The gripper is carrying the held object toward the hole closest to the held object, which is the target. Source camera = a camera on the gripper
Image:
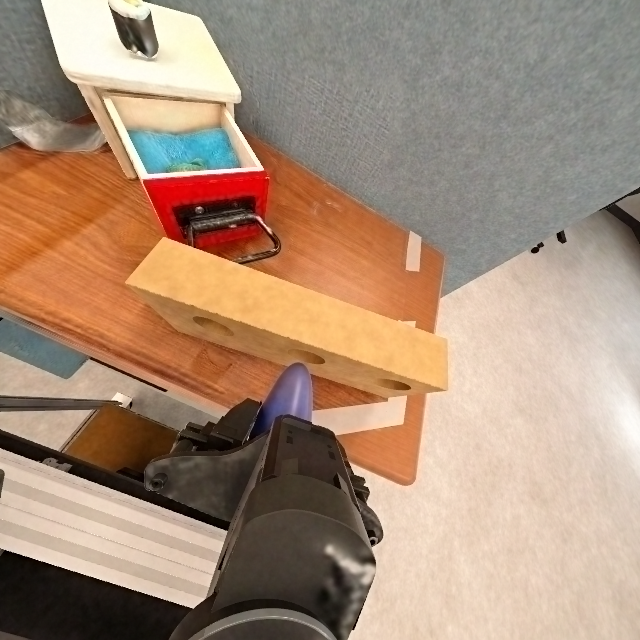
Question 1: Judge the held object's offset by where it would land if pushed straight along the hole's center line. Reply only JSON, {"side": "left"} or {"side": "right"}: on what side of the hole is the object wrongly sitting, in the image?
{"side": "left"}

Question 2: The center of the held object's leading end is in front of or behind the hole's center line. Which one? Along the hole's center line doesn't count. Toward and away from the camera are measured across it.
In front

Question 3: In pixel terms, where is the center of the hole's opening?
(306, 357)

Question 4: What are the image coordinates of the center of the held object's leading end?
(300, 362)

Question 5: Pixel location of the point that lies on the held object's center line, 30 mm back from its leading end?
(289, 402)

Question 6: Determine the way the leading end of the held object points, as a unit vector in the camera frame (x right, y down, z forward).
[0.23, -0.85, 0.47]

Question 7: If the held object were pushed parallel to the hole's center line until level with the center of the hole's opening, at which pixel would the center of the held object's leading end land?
(303, 352)
